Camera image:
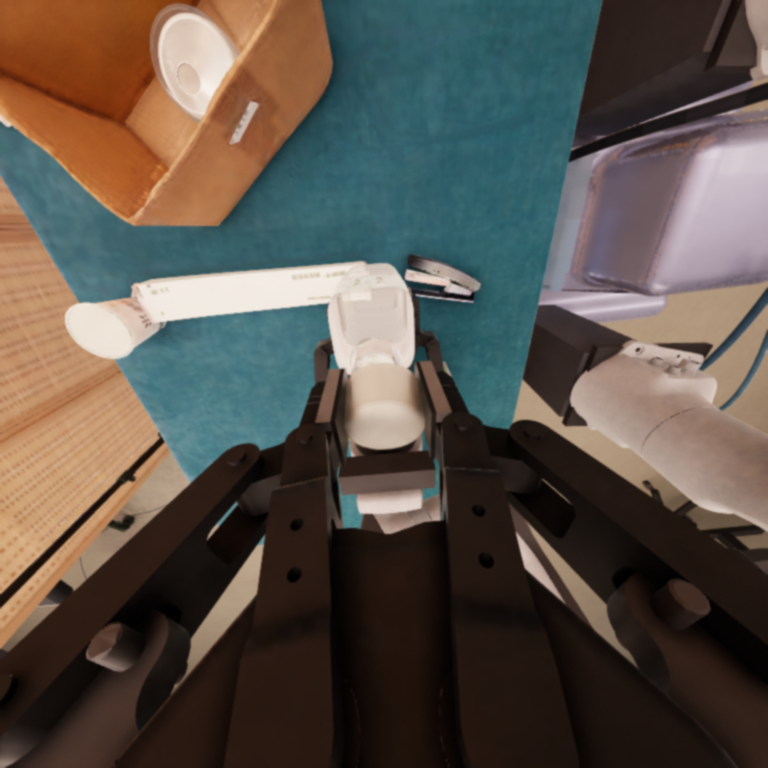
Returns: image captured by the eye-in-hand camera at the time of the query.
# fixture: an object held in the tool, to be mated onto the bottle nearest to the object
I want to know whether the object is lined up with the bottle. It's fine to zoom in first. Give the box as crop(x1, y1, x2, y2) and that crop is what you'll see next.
crop(350, 320, 480, 450)
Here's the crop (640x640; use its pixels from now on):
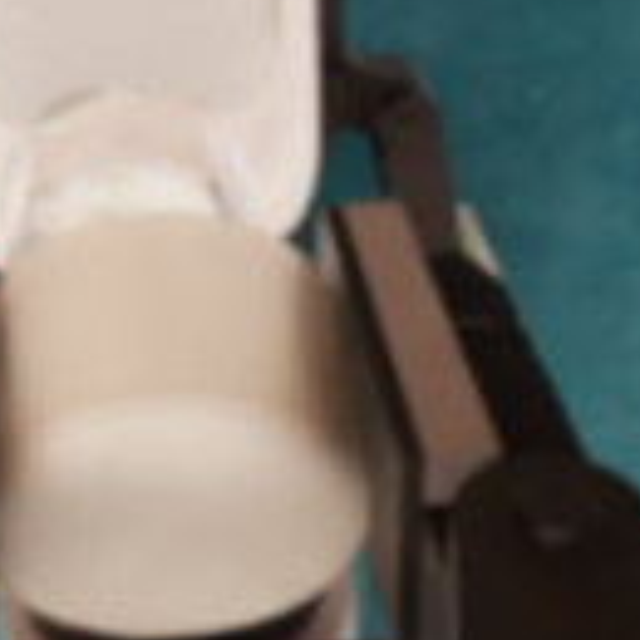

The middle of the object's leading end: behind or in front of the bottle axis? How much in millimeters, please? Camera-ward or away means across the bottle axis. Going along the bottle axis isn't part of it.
in front, 3 mm

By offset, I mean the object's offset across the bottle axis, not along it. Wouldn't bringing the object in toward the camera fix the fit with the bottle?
No

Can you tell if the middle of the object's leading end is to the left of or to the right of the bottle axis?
right

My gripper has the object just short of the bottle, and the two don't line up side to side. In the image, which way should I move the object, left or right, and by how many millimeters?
Left, 3 mm

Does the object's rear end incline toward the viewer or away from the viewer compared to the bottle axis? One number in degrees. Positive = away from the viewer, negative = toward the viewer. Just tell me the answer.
17
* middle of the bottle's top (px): (128, 269)
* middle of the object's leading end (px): (160, 344)
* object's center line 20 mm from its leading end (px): (172, 532)
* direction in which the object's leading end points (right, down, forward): [-0.05, -0.73, 0.69]
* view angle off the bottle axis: 28°
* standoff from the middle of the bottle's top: 19 mm
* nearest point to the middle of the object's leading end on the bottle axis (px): (131, 370)
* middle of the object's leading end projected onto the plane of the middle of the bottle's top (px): (154, 246)
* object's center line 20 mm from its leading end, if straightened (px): (168, 481)
